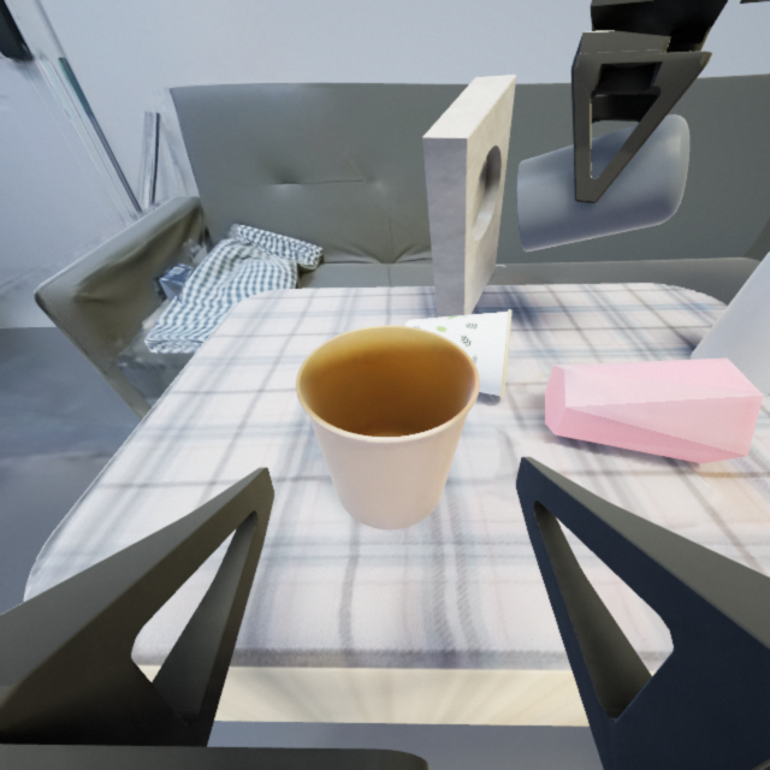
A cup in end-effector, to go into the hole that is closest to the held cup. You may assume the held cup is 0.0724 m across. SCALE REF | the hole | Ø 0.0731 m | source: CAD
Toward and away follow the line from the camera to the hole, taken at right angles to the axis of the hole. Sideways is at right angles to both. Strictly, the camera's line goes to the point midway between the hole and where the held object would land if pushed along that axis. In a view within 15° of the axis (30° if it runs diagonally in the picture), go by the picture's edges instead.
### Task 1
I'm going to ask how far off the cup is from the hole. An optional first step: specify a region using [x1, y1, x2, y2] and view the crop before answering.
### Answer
[440, 70, 750, 380]
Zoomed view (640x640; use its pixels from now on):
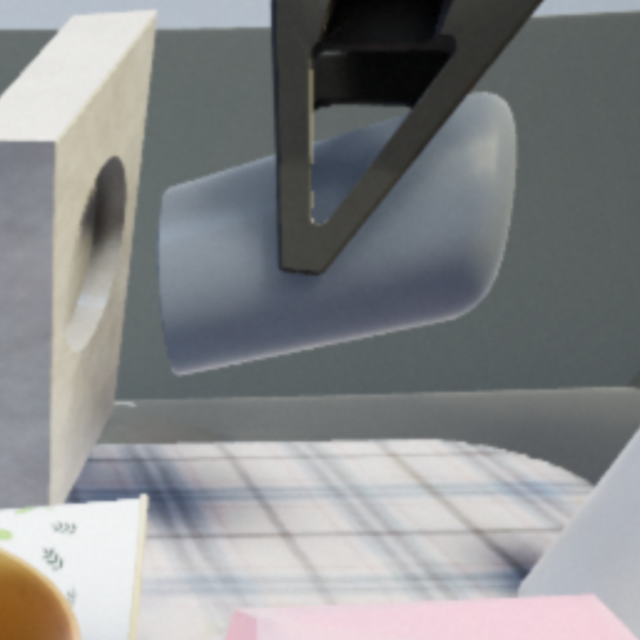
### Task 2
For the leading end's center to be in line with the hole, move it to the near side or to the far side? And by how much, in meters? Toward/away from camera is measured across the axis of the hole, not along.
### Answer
Can't tell exactly from this view: probably between 0.0120 m to the near side and 0.0050 m to the far side. A closer look or another angle would help.
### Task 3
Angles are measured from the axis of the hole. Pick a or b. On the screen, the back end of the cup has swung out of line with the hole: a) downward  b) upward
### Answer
b
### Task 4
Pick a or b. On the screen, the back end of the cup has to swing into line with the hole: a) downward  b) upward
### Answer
a
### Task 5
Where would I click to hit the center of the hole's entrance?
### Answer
x=96, y=260
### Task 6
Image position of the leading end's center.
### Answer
x=174, y=286
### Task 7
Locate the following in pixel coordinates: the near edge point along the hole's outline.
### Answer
x=71, y=257
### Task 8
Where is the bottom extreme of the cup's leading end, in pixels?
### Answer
x=178, y=375
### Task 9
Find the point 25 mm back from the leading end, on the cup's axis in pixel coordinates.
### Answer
x=240, y=269
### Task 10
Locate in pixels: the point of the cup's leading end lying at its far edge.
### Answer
x=187, y=287
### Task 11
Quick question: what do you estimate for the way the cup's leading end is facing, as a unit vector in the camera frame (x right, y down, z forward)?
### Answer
[-0.84, -0.02, 0.54]
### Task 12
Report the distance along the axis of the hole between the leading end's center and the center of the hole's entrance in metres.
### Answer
0.0331 m
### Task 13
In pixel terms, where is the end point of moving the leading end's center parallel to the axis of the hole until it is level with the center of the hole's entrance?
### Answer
x=98, y=279
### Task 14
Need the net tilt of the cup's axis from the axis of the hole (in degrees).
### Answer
19.0
